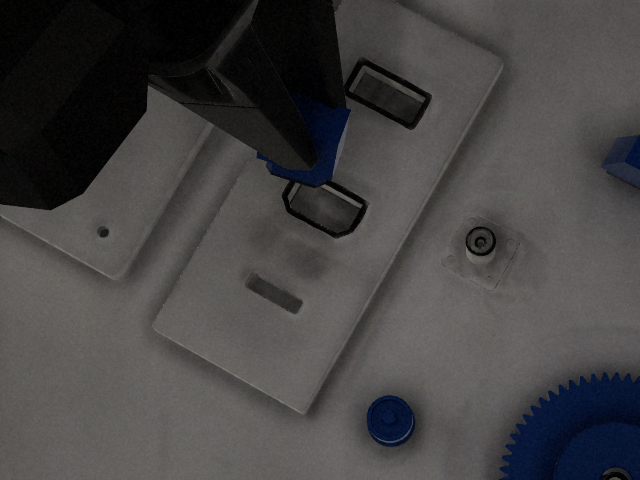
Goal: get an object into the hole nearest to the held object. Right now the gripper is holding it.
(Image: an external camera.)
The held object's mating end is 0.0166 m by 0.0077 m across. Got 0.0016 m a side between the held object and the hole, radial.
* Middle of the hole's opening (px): [323, 204]
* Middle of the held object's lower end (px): [297, 170]
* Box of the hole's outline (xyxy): [288, 172, 361, 232]
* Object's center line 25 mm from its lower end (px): [305, 118]
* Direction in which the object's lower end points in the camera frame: [-0.10, 0.51, 0.86]
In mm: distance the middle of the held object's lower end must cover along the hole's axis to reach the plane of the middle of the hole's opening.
Can't tell exactly from nearly end-on: roughly 0 to 37 mm. A look from the side would help.
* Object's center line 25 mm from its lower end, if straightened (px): [288, 148]
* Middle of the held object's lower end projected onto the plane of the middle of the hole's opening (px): [304, 190]
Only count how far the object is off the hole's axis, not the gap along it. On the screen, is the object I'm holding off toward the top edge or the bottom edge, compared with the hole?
top
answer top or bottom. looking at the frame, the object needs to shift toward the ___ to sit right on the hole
bottom
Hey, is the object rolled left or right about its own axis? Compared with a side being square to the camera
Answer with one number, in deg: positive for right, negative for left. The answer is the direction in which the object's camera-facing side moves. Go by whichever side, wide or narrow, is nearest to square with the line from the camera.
-9
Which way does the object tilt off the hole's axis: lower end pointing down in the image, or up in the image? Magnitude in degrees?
Down, 20 deg
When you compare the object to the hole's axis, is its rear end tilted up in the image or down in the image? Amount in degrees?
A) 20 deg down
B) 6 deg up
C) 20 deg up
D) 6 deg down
C
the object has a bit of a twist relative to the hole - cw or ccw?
ccw
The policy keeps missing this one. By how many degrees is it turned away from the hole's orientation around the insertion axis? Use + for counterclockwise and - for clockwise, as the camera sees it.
13°
